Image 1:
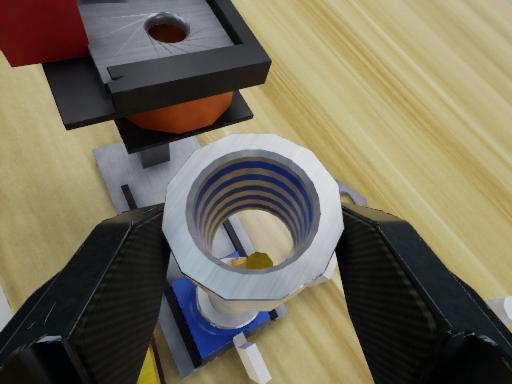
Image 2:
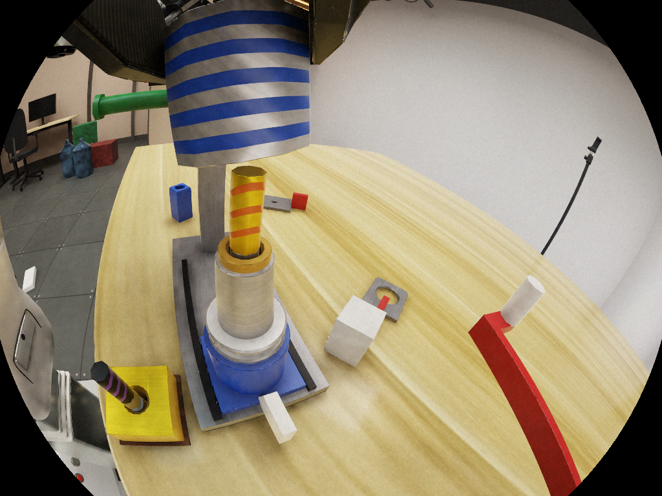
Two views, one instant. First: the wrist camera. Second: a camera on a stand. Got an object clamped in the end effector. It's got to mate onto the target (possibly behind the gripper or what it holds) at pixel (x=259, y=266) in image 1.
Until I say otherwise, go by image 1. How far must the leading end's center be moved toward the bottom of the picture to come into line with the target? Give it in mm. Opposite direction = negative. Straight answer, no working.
+5.3
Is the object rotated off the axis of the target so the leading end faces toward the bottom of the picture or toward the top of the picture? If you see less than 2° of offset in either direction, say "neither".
neither
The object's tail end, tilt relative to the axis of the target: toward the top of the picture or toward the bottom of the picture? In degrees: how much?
1° down
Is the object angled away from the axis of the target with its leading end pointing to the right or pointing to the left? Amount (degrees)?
13° right
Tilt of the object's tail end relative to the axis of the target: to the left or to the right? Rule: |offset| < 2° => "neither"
left
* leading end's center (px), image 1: (253, 248)
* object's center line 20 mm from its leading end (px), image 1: (253, 233)
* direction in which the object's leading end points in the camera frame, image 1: [-0.01, 0.42, 0.91]
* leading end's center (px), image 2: (243, 146)
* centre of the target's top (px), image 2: (249, 170)
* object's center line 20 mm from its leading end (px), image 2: (239, 90)
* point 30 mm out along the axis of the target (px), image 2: (263, 80)
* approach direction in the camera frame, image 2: [-0.23, 0.80, 0.55]
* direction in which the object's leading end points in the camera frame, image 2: [-0.01, 0.81, 0.59]
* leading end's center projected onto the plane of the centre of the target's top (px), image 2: (241, 164)
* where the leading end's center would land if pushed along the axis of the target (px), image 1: (249, 252)
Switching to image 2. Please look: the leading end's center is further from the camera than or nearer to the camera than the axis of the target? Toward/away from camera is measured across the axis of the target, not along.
further
